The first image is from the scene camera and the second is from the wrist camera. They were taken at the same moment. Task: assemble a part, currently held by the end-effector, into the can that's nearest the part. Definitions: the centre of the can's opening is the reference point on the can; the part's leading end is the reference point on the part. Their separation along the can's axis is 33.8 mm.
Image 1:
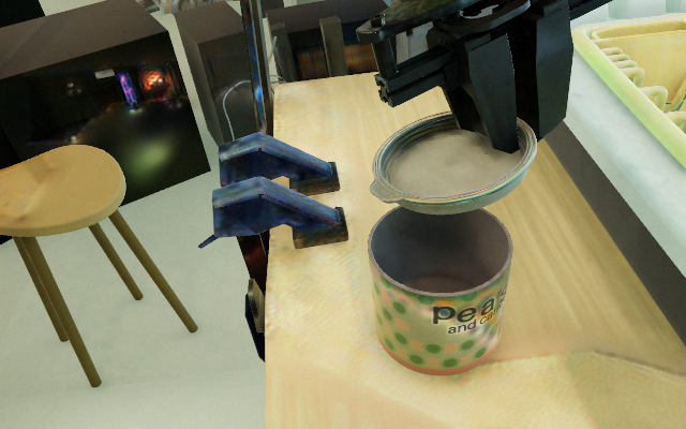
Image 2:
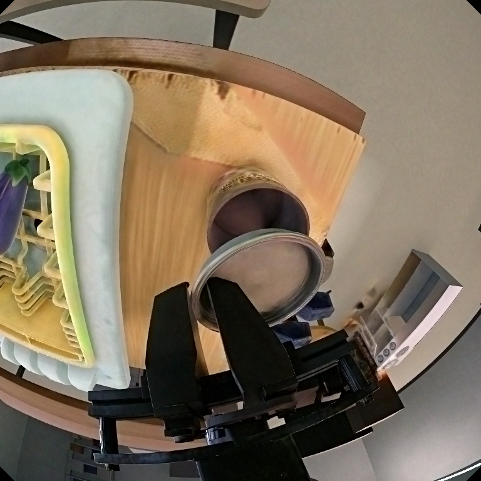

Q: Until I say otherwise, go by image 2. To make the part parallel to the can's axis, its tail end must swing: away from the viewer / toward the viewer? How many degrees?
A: Toward, 8.4°
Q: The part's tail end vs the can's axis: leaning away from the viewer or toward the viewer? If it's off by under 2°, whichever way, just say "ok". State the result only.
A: Away
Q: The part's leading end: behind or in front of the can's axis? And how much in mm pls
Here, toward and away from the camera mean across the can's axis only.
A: Behind, 1.1 mm
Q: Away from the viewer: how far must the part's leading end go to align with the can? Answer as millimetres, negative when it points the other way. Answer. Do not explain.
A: -1.1
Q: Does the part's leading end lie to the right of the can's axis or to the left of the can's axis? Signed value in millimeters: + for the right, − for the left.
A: -9.4
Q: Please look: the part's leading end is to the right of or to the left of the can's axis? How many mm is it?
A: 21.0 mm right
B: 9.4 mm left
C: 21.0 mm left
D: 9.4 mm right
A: B
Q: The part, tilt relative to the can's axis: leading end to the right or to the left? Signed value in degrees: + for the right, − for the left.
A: -6.6
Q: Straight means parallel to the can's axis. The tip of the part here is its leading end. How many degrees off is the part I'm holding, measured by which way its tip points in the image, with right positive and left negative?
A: -6.6°
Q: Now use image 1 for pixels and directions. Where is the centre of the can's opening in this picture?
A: (438, 241)
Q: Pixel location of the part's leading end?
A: (454, 168)
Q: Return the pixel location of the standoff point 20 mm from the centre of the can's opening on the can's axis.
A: (439, 206)
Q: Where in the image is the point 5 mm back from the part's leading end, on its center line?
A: (452, 158)
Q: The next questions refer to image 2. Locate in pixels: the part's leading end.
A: (257, 280)
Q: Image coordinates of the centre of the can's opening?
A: (260, 236)
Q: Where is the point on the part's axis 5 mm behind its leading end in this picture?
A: (260, 287)
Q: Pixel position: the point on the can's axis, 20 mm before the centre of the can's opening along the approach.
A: (268, 255)
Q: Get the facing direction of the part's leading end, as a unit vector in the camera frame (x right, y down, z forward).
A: [-0.28, -0.57, 0.77]
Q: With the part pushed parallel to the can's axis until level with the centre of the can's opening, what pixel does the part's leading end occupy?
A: (246, 243)
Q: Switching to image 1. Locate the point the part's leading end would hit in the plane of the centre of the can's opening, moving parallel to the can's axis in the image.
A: (451, 230)
